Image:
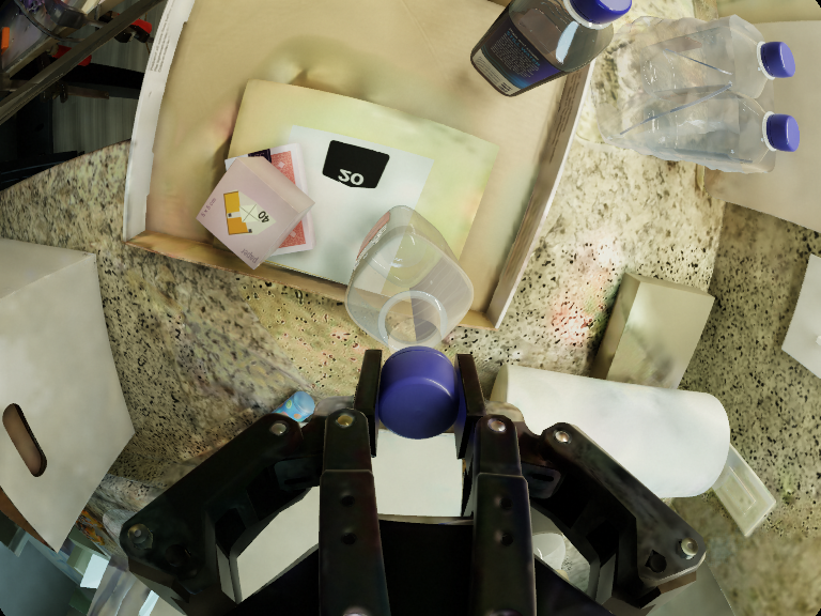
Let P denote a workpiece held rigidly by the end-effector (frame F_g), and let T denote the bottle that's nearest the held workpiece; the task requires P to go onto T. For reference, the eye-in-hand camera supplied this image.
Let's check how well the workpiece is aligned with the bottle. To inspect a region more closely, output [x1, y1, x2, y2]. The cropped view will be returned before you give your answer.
[330, 290, 500, 460]
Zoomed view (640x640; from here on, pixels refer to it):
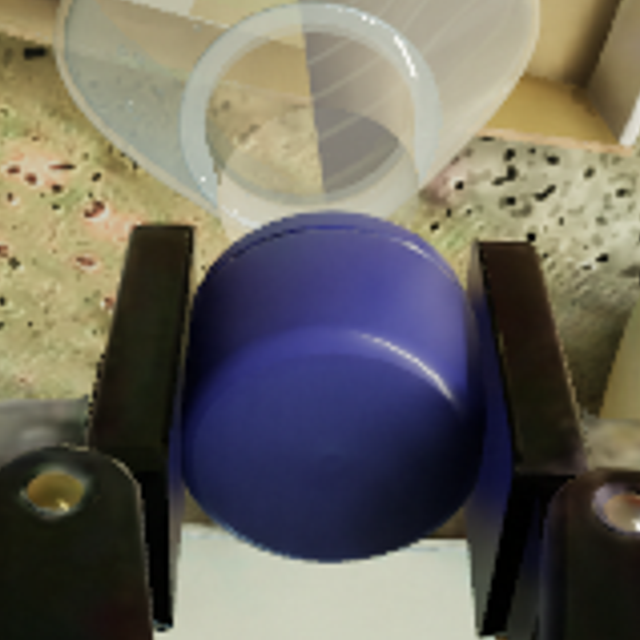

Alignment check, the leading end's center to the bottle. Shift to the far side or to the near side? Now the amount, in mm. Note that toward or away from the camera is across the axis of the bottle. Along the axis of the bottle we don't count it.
5 mm to the near side

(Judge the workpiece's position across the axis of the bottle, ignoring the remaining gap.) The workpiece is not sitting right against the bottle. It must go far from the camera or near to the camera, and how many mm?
Near to the camera, by 5 mm.

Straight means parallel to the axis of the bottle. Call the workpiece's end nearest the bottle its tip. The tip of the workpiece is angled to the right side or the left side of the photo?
It is angled to the right side.

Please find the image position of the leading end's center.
(330, 326)

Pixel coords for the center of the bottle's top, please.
(319, 199)

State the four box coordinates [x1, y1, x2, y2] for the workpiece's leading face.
[190, 206, 469, 432]

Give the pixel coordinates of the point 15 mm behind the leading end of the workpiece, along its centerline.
(330, 416)

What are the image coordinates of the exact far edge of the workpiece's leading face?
(343, 433)

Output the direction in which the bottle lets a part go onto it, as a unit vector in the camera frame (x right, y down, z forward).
[-0.05, -0.41, 0.91]

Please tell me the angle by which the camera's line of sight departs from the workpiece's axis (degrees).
35

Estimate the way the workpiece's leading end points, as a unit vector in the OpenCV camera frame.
[0.01, -0.41, 0.91]

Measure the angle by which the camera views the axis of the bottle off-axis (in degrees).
30

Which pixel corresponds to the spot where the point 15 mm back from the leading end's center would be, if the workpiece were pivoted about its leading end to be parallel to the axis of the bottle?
(341, 416)

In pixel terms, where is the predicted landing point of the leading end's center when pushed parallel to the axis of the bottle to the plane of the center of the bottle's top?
(319, 239)

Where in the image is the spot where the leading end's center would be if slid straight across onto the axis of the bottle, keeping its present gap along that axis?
(330, 283)
